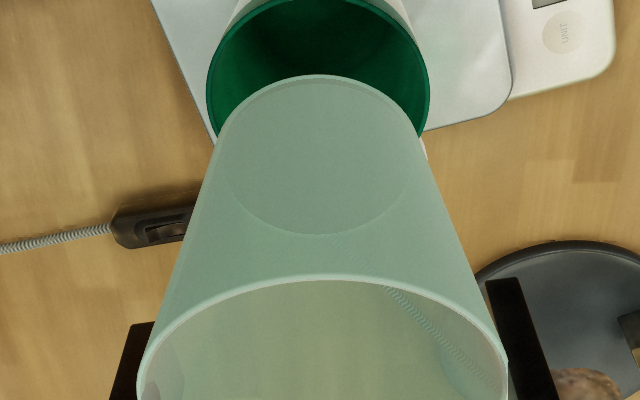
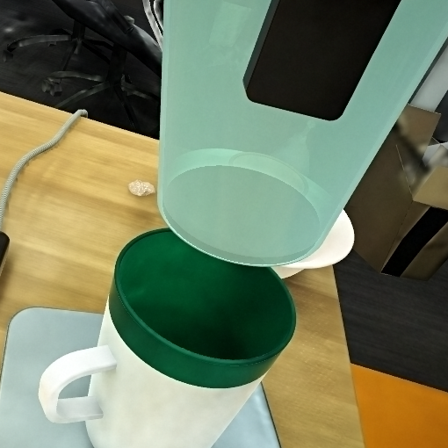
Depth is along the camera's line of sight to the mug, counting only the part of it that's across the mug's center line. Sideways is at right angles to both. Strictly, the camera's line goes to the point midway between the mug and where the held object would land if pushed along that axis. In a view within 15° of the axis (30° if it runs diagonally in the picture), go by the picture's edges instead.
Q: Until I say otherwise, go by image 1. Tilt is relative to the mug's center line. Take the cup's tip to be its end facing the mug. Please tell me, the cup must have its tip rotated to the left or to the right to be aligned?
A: To the right.

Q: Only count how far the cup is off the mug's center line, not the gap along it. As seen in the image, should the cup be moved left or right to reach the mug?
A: Left

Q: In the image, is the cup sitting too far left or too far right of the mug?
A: Right

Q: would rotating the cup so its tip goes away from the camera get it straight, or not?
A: yes
